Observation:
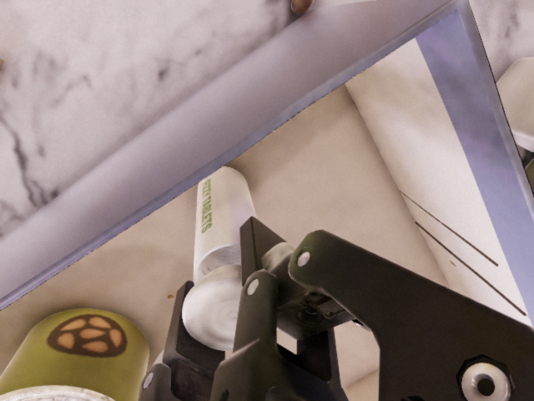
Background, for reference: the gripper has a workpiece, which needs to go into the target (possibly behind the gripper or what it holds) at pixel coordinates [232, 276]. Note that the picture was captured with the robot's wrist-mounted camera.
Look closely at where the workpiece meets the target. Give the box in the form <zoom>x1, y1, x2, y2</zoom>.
<zoom>160, 220, 310, 370</zoom>
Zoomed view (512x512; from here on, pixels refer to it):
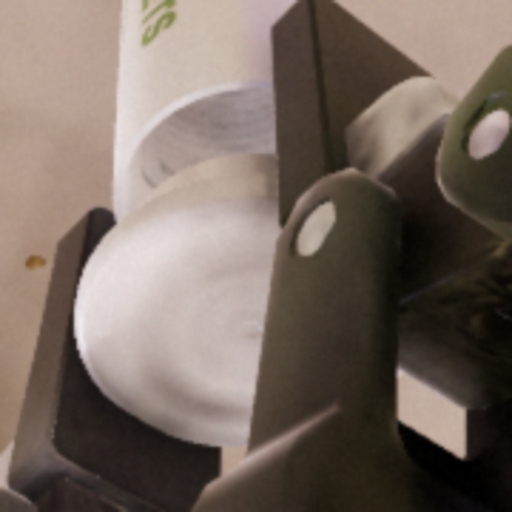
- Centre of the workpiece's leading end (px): [250, 255]
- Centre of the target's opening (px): [248, 192]
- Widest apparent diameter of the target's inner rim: 249 px
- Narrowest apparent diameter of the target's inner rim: 199 px
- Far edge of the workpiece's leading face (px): [261, 347]
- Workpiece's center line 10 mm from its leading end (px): [251, 323]
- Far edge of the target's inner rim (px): [258, 288]
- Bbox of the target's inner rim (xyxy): [123, 88, 370, 289]
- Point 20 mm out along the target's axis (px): [262, 321]
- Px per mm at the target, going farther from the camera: 7.2
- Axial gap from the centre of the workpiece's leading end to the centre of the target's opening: 6.4 mm
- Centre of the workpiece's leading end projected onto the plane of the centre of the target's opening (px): [246, 218]

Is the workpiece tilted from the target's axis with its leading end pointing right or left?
Right

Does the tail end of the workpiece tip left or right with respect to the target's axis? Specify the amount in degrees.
Left, 4°

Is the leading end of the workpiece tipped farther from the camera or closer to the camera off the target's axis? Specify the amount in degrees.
Closer, 1°

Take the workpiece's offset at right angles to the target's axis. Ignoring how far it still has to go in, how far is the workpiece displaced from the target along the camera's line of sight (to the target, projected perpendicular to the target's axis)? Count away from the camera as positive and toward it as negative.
+3.5 mm
